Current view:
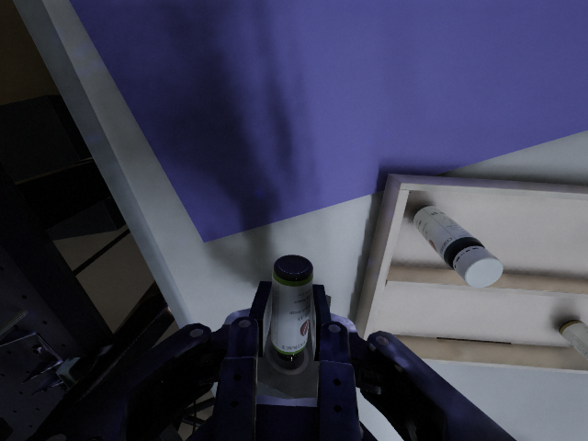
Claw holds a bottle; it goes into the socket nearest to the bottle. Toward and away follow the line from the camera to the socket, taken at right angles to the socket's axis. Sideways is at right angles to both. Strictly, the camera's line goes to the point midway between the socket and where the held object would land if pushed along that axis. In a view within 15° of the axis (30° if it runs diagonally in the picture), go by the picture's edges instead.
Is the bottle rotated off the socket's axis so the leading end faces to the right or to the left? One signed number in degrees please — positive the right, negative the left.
17

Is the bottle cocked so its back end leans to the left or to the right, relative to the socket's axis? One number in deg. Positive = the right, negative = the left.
-17

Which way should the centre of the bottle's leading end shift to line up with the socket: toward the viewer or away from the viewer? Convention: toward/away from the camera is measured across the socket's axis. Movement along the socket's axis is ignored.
Away
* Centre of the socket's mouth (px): (286,351)
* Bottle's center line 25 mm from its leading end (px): (290,323)
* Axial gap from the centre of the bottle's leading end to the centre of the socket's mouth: 3.8 mm
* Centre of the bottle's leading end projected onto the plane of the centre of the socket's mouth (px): (286,354)
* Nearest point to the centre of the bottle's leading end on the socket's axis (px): (288,347)
